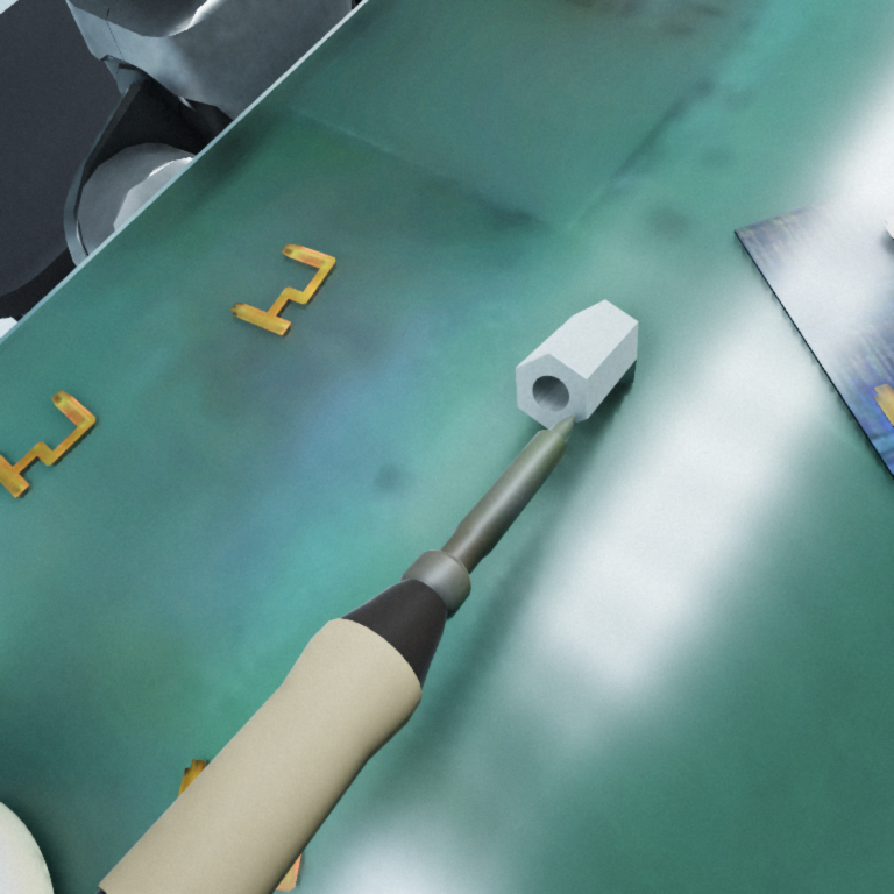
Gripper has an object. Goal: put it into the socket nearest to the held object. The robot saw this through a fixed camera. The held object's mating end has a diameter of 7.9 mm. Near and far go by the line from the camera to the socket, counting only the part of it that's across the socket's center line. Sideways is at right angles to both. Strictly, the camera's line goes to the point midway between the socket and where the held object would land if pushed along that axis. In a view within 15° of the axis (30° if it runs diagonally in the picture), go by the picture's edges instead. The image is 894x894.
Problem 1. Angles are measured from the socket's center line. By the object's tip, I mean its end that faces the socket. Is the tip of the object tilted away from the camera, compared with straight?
No
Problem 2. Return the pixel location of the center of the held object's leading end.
[573, 417]
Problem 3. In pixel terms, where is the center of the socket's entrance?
[550, 393]
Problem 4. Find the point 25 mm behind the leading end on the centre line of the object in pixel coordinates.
[523, 477]
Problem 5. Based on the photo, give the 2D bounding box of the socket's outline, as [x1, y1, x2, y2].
[532, 375, 569, 411]
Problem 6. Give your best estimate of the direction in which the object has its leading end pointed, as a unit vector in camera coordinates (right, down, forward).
[0.53, -0.54, 0.65]
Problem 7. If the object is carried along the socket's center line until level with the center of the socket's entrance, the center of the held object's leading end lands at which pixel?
[577, 412]
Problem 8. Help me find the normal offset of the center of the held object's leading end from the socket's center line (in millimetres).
7.7
